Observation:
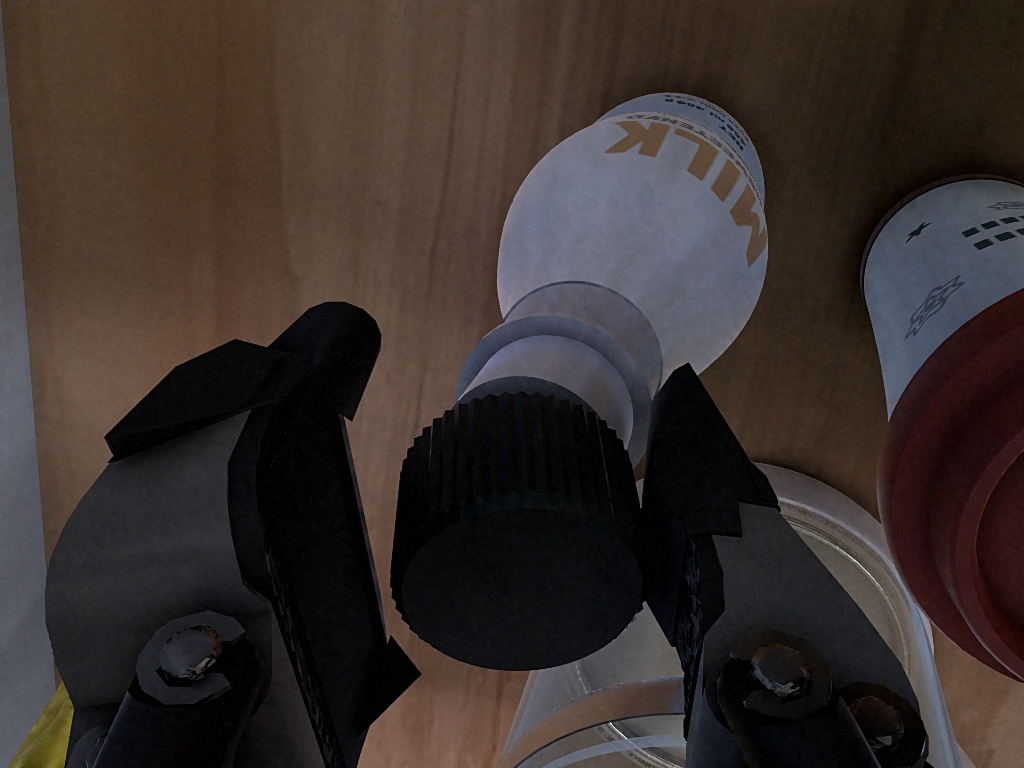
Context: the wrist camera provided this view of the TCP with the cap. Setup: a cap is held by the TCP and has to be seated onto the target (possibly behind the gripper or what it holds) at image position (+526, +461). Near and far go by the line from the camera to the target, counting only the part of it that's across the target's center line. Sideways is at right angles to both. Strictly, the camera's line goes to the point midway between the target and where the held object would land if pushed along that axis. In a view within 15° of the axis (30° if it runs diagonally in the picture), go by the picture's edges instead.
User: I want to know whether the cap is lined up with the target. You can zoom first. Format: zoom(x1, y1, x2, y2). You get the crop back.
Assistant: zoom(360, 300, 740, 680)
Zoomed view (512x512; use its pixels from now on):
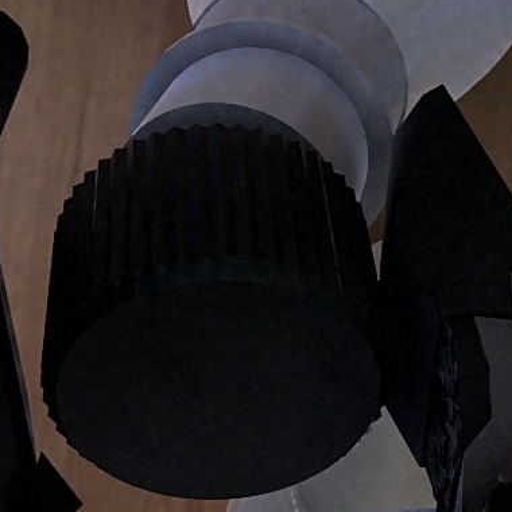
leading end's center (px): (210, 248)
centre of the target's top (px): (224, 217)
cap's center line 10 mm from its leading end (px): (214, 320)
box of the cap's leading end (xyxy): [54, 123, 367, 355]
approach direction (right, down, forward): [0.24, -0.37, 0.90]
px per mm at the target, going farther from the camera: 8.3
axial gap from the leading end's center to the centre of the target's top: 7 mm
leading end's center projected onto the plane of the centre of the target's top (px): (226, 217)
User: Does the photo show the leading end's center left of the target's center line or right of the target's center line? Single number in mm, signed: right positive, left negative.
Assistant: 0
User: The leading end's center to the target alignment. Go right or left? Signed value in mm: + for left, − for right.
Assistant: 0
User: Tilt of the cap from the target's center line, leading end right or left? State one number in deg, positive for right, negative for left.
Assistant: -20
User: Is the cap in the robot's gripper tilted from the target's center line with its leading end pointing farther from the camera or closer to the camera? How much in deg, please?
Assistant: 7° closer
